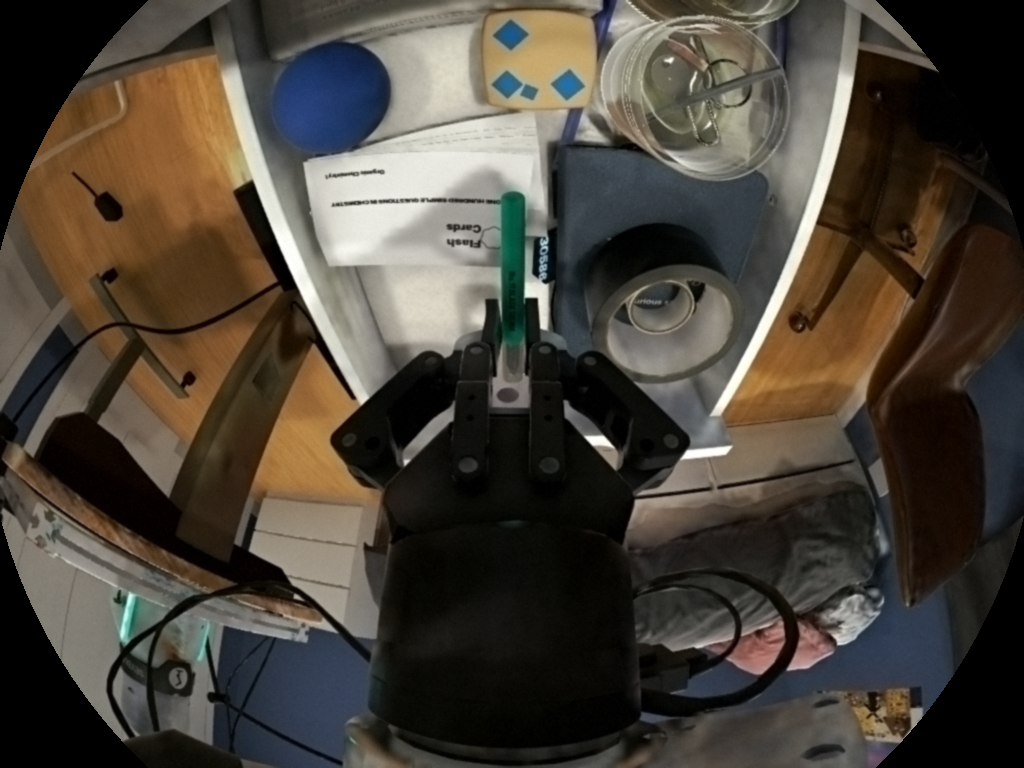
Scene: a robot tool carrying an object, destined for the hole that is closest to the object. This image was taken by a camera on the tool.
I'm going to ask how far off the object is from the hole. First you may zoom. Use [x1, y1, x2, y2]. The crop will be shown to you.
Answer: [440, 320, 580, 460]
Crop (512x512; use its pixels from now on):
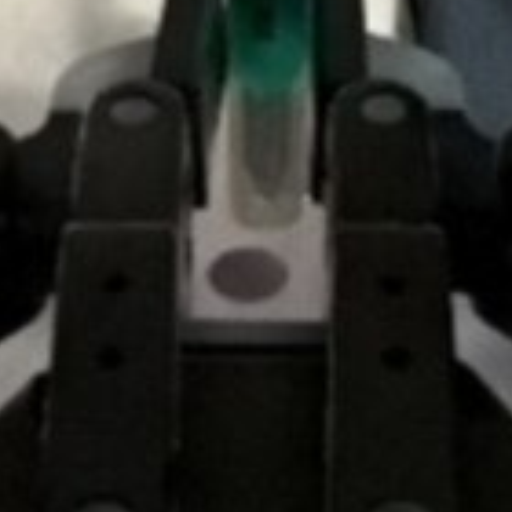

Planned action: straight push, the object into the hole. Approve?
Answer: No. Tilt the object's rear end 8 deg away from the camera, pivoting on its leading end. Move the object 3.6 mm left and 3.4 mm away from the camera. Then guide it straight in.
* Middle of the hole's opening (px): [248, 274]
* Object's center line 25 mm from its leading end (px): [266, 139]
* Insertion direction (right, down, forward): [0.00, 0.65, 0.76]
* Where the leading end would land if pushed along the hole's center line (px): [266, 288]
